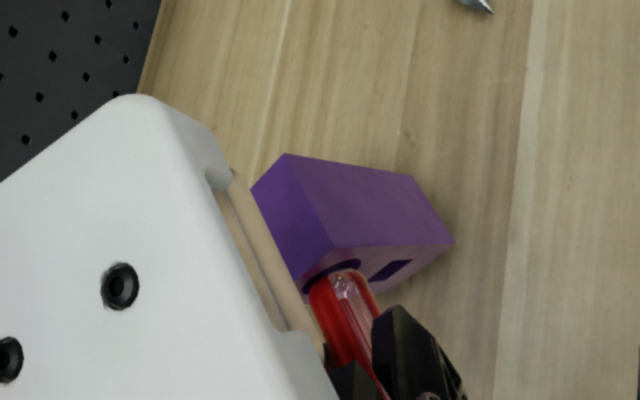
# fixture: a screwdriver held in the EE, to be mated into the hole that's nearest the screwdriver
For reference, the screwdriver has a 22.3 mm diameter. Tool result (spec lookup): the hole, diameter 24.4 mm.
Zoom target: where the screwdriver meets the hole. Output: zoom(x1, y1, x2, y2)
zoom(260, 240, 400, 380)
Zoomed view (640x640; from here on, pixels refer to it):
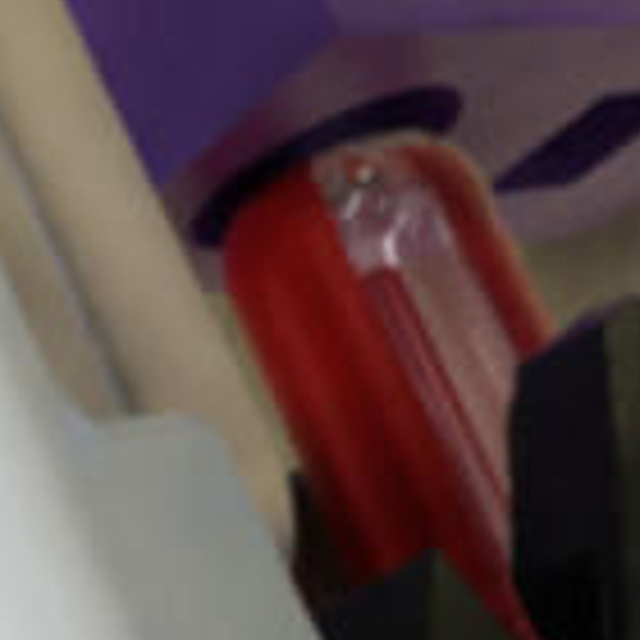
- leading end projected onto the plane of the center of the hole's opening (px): [325, 170]
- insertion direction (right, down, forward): [-0.44, -0.80, 0.41]
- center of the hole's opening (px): [327, 169]
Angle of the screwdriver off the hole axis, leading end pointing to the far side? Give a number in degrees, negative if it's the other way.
1
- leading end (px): [327, 174]
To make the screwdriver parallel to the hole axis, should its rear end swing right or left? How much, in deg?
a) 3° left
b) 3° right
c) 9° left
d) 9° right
b
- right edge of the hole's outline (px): [463, 97]
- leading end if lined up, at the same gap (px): [329, 173]
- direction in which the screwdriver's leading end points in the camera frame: [-0.39, -0.81, 0.43]
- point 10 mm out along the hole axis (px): [385, 280]
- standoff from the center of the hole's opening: 0.4 mm
